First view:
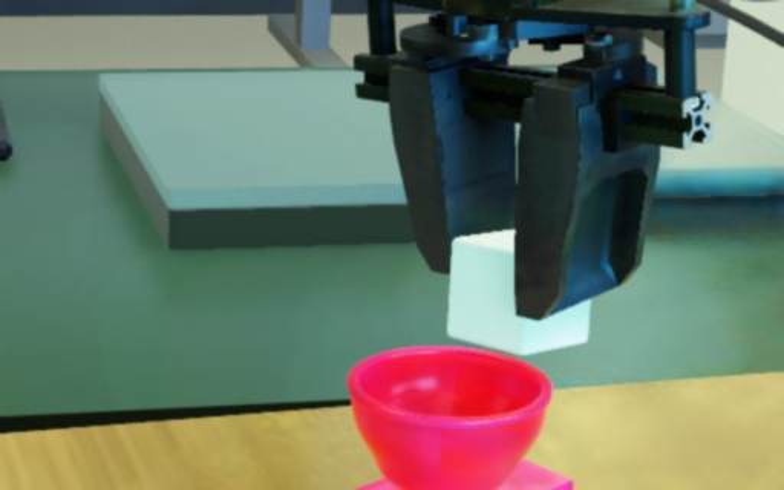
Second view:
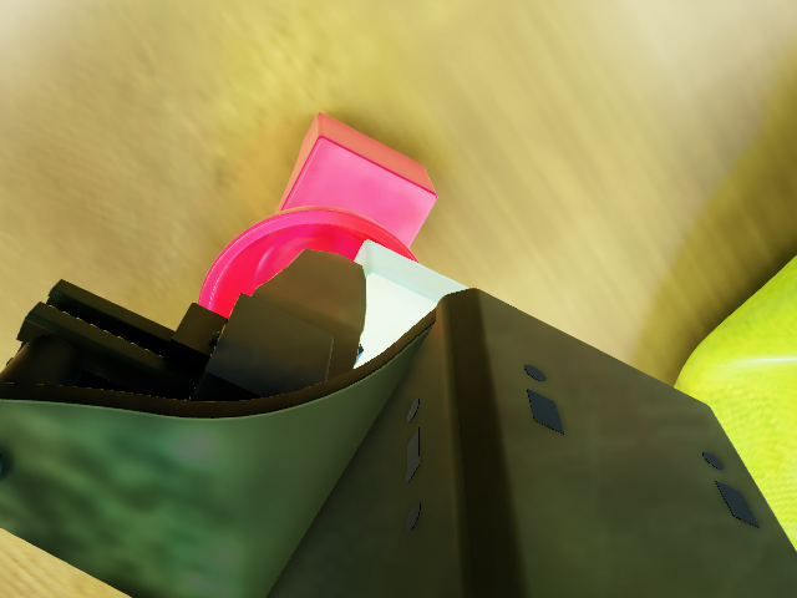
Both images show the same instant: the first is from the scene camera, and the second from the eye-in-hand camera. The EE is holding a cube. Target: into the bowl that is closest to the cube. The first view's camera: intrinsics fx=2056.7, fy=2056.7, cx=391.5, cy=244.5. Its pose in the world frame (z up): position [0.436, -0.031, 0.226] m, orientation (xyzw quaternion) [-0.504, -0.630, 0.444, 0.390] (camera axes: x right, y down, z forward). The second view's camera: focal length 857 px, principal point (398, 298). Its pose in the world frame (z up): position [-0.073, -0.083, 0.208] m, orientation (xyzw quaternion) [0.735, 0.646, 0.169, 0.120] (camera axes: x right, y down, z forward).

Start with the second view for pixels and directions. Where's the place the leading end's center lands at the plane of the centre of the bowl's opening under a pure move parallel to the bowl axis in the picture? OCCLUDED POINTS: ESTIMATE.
(388, 297)

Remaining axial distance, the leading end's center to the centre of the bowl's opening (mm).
10.4 mm

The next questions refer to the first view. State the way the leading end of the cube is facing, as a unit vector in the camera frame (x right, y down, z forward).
[-0.05, 0.98, 0.18]

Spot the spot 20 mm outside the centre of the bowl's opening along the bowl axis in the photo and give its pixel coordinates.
(454, 299)

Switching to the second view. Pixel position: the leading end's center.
(392, 319)

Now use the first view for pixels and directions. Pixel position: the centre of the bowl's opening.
(450, 381)

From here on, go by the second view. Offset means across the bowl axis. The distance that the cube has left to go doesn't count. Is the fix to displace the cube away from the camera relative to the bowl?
Yes

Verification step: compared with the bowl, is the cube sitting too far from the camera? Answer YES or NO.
NO

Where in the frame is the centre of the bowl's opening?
(317, 326)

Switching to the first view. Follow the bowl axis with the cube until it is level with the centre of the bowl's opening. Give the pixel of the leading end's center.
(514, 382)

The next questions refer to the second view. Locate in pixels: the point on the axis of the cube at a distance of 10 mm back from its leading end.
(395, 337)

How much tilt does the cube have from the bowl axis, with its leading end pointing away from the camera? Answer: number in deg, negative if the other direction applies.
+7

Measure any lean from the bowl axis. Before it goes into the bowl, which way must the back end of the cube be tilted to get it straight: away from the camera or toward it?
The back end must be tilted 7° away from the camera.

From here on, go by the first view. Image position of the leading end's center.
(517, 340)
